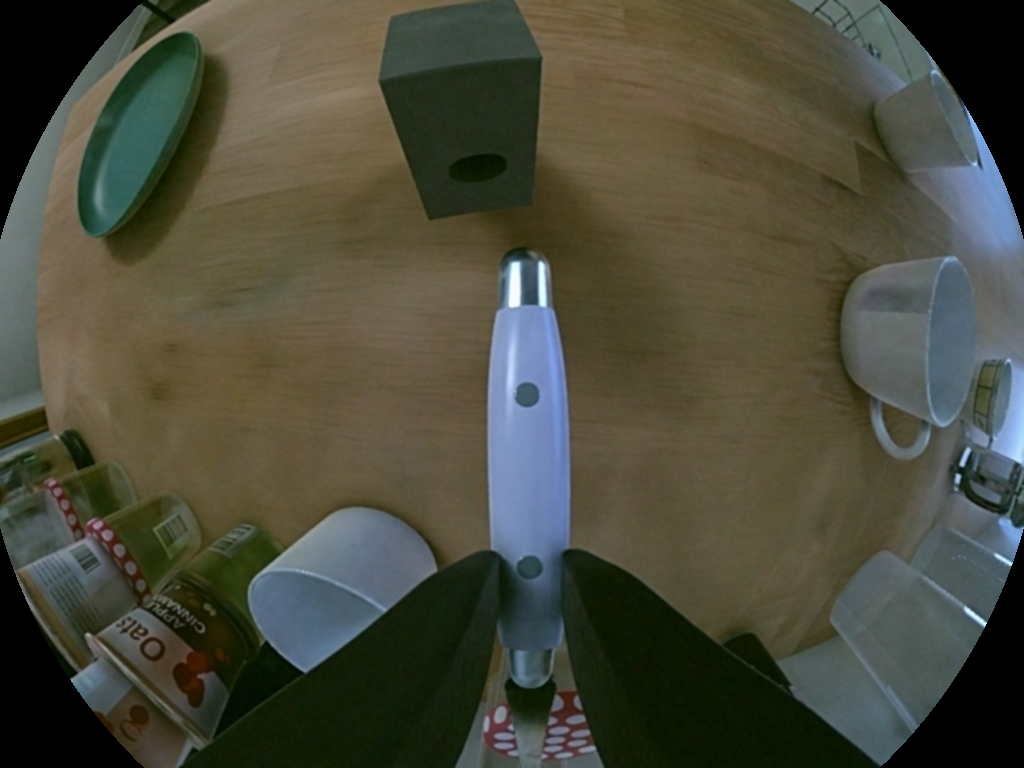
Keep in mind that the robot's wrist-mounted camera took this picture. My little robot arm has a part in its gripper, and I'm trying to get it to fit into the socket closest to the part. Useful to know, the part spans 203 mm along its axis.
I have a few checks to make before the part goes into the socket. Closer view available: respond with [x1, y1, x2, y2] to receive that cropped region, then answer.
[210, 10, 720, 520]
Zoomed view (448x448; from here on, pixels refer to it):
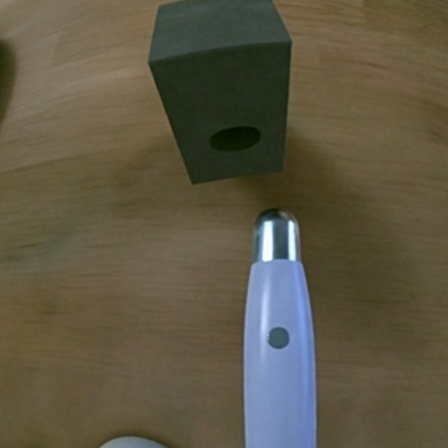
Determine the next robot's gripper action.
Swing the part's tail end 7° right and 3° to the far side, pivoting on its leading end. Move the part 8.5 mm left and 4.4 mm to the far side. Then push it straight in.
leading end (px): (275, 210)
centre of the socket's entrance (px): (235, 139)
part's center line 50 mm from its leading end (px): (280, 392)
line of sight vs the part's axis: 57°
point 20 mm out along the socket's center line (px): (241, 183)
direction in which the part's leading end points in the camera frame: [-0.01, -0.98, 0.21]
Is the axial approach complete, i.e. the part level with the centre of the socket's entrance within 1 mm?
no
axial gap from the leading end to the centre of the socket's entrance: 34.2 mm
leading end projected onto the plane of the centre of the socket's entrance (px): (258, 126)
